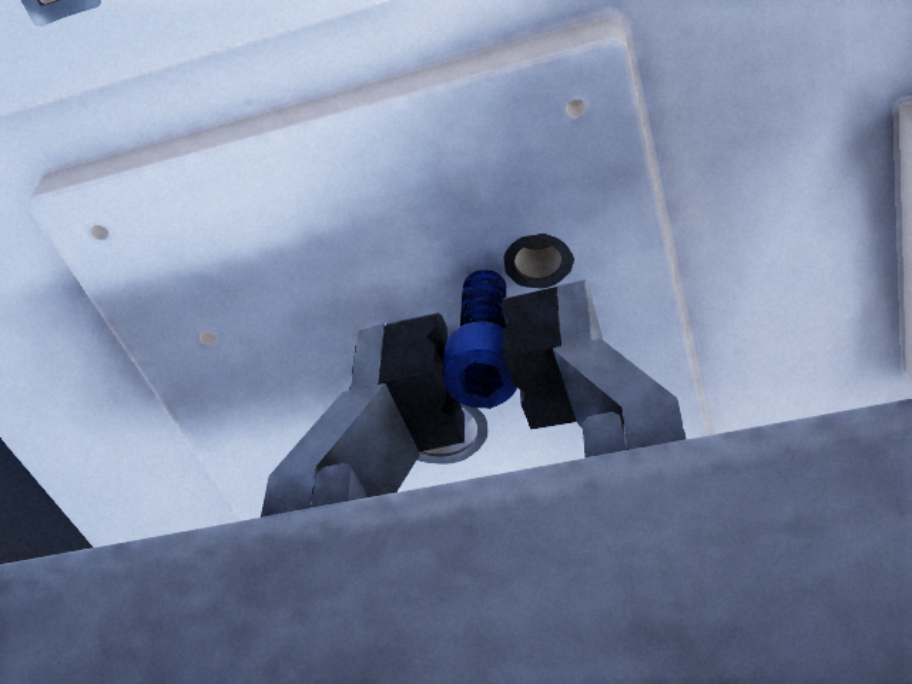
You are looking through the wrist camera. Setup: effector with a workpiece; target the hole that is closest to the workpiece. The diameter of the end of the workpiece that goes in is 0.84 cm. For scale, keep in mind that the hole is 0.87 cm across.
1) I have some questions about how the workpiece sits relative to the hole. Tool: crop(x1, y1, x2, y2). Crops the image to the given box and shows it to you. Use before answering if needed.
crop(360, 200, 600, 440)
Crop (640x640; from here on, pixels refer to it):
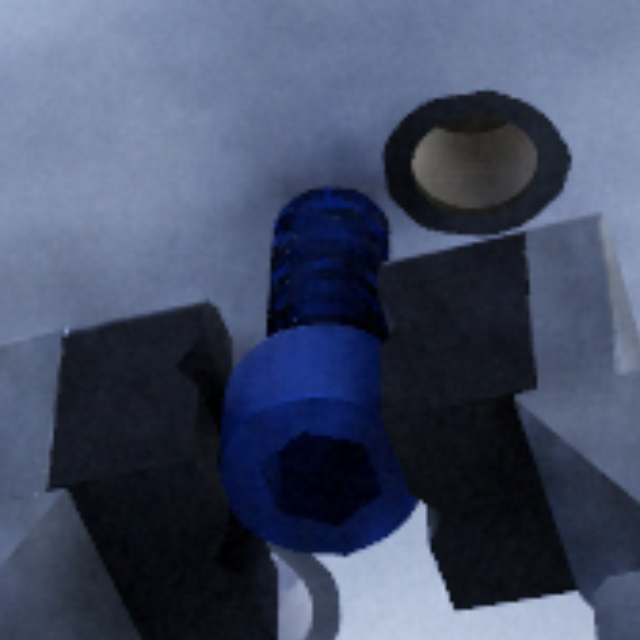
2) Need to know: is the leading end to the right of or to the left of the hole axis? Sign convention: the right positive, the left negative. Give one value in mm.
-10
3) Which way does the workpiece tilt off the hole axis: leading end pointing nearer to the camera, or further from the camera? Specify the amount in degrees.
4° further
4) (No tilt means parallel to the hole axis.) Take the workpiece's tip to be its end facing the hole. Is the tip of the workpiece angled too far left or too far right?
Too far right
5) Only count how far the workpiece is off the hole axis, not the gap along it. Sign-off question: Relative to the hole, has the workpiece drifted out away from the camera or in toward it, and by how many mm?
Out away from the camera, 3 mm
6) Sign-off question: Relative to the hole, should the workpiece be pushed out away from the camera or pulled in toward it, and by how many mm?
In toward the camera, 3 mm
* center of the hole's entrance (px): (475, 166)
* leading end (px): (331, 231)
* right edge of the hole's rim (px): (538, 164)
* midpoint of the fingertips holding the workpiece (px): (327, 337)
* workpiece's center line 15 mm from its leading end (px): (321, 357)
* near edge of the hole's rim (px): (475, 114)
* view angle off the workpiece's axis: 34°
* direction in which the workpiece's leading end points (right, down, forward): [0.07, -0.60, 0.80]
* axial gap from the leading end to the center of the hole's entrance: 3 mm
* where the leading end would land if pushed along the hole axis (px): (331, 208)
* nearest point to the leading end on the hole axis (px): (476, 189)
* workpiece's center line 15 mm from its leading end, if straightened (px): (330, 368)
